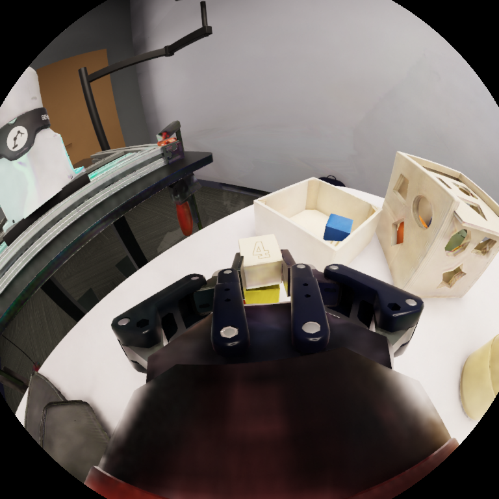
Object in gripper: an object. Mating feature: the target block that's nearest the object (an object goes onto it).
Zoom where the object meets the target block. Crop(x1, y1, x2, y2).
crop(210, 220, 310, 320)
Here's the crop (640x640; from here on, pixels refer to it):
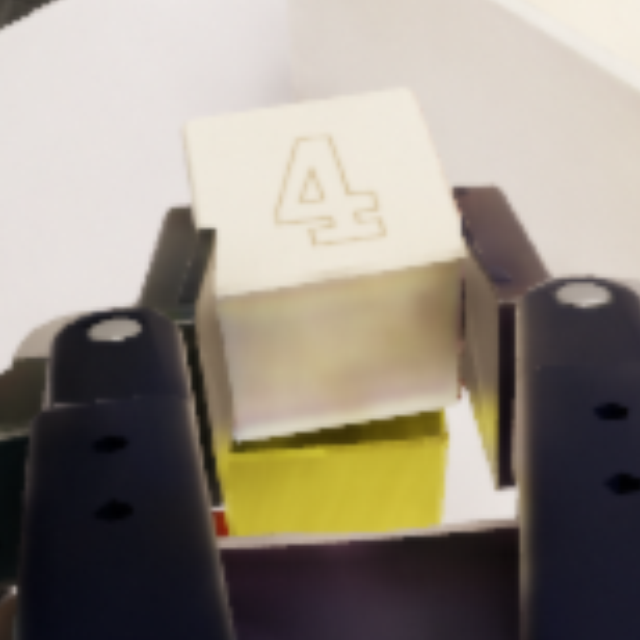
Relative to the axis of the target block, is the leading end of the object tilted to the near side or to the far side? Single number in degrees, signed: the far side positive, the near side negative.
1
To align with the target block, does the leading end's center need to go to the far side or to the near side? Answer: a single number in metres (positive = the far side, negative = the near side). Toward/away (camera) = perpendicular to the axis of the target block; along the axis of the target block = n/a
0.000
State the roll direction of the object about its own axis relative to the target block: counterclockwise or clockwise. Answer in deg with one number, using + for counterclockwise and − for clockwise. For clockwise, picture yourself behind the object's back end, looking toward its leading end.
6
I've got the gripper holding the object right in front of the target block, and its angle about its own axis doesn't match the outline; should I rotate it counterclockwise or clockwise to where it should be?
Rotate it 6° clockwise.
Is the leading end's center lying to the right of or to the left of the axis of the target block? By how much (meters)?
0.000 m
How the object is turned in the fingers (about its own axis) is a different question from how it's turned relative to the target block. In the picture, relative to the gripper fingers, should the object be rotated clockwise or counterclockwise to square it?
It should be rotated clockwise.
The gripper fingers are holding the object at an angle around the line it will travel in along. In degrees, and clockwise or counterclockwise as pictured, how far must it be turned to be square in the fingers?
7 degrees, clockwise
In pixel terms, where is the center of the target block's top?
(325, 359)
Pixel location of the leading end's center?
(328, 337)
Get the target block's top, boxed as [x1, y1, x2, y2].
[212, 268, 451, 459]
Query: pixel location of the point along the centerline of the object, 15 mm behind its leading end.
(323, 260)
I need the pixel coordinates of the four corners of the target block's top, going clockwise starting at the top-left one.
(212, 284), (423, 268), (451, 442), (214, 459)
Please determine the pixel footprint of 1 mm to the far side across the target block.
5.7
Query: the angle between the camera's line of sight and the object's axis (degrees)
39°
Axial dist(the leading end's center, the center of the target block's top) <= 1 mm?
No
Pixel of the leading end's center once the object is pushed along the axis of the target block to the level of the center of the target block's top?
(329, 360)
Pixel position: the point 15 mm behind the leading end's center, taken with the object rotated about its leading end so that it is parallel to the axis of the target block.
(324, 258)
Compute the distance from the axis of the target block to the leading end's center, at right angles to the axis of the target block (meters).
0.001 m
